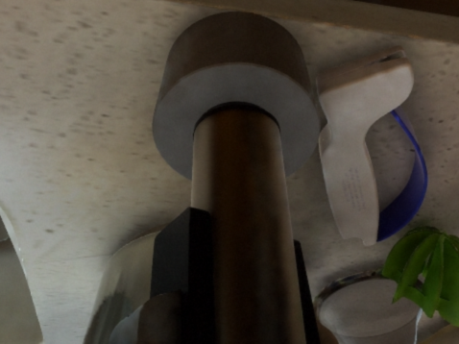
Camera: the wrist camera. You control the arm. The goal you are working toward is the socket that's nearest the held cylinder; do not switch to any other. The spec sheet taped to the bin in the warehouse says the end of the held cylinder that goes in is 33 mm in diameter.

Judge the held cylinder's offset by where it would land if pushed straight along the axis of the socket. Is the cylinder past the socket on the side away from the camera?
No
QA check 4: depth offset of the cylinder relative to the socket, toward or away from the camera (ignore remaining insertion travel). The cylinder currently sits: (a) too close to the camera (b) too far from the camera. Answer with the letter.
a
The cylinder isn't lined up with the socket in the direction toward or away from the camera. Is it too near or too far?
Too near
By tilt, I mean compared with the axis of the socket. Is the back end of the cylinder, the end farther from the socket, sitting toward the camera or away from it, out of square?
Away from it
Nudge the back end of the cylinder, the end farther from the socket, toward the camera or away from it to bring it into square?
Toward the camera
